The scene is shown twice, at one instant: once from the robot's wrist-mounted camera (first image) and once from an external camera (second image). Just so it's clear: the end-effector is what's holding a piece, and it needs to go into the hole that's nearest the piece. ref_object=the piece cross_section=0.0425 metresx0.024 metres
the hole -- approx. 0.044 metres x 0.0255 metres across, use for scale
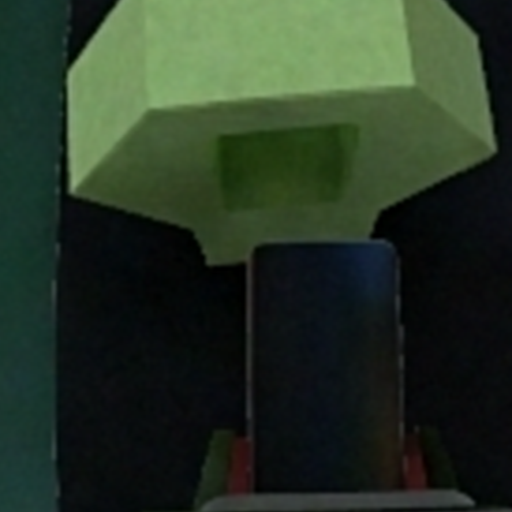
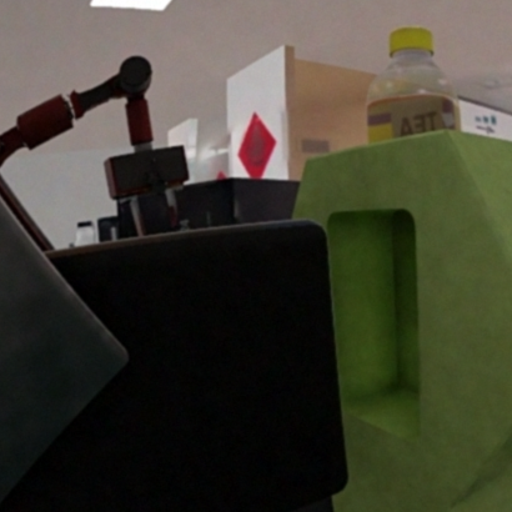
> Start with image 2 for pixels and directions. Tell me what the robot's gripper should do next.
Tilt the piece's rear end 5° towards the camera, pivoting on its leading end. Move the piece 1.8 mm up in the image and 4.6 mm away from the camera. Then guide it straight in.
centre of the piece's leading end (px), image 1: (321, 265)
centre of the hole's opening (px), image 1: (284, 172)
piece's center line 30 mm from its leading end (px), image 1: (324, 433)
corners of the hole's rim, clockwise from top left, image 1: (203, 136), (361, 122), (347, 200), (223, 212)
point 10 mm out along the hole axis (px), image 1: (289, 224)
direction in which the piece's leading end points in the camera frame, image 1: [-0.02, -0.99, 0.12]
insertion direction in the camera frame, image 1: [-0.11, -0.99, 0.12]
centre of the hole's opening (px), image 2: (371, 324)
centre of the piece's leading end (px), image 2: (306, 351)
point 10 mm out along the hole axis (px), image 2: (329, 334)
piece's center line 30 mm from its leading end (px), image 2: (124, 394)
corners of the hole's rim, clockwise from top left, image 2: (326, 212), (414, 207), (420, 446), (339, 409)
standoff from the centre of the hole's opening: 18.1 mm
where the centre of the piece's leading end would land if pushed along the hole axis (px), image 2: (388, 329)
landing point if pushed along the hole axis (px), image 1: (311, 170)
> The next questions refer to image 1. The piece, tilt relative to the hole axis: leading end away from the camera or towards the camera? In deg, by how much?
0°
